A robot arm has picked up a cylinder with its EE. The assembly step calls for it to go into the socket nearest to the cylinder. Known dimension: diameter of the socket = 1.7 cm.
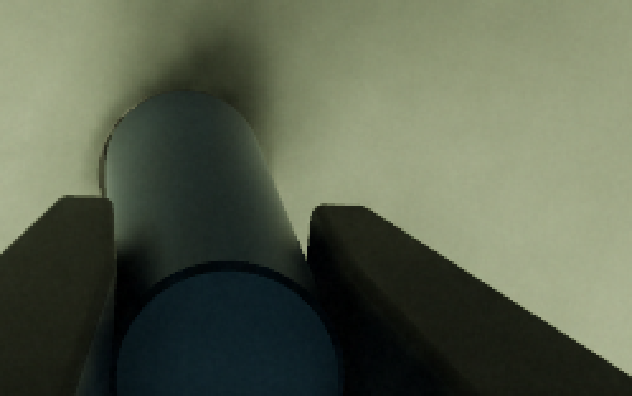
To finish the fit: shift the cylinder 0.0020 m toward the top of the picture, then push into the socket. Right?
No. That move goes the wrong way. Tilt the cylinder's rear end 2° to the left and 6° toward the top of the picture, pivoting on its leading end. Move the cylinder 0.0020 m toward the bottom of the picture. Then guide it straight in.
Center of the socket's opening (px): (179, 174)
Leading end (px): (182, 164)
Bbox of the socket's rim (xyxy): [98, 93, 261, 255]
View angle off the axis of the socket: 11°
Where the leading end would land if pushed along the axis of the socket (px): (181, 155)
